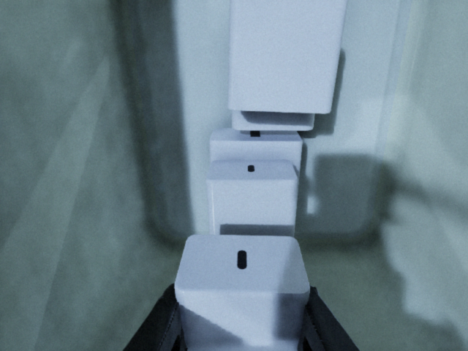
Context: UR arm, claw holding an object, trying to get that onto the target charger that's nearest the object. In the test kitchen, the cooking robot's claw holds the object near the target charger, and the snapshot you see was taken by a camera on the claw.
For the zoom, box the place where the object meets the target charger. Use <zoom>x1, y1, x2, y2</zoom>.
<zoom>90, 61, 380, 351</zoom>
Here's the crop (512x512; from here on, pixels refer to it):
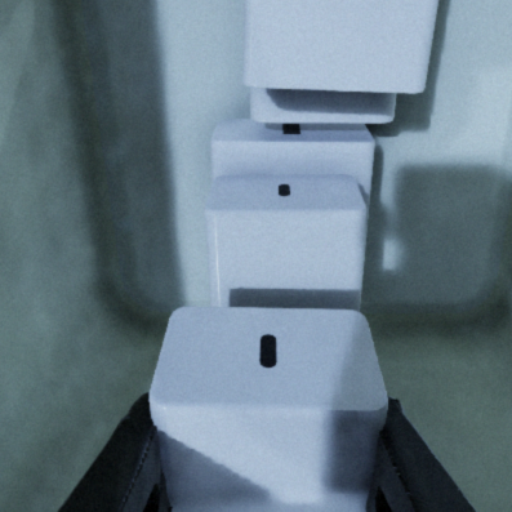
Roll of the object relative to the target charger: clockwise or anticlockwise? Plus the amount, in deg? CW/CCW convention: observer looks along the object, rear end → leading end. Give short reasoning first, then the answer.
Across its leading end, its midline runs from [181, 380] to [352, 384]
Matched to the target charger, that would run from [181, 382] to [352, 382]
So it's rolled about 2° clockwise
=> clockwise, 2°
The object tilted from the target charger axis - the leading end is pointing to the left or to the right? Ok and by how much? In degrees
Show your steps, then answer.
Leading end at [266, 382]
20 mm back along its center line: [266, 464]
If it were straight, that would be at [264, 459]
The difference has a component of 1.5 px to the right
At about 5.4 px/mm, that's 1.5 / 5.4 = 0.3 mm
Its rear end leans asin(0.3 / 20) = 1° that way, so its leading end points to the left
=> left, 1°
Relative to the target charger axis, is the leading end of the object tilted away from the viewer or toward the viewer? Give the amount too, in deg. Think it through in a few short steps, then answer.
If it were straight, the object would be seen about 42° from end-on
It's seen about 46° from end-on
Its rear end leans 46 - 42 = 4° away from the viewer, so its leading end points toward the viewer
=> toward, 4°
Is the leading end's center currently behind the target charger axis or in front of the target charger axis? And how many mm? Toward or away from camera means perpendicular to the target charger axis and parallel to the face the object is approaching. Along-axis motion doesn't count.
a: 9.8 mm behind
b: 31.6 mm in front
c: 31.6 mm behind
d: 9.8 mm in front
a
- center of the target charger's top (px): [284, 286]
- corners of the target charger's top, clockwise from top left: [205, 210], [365, 209], [355, 354], [215, 353]
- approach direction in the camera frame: [0.04, -0.39, 0.92]
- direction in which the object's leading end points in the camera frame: [0.03, -0.44, 0.90]
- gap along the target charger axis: 23.8 mm
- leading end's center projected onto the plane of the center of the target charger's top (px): [268, 318]
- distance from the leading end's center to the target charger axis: 10.6 mm
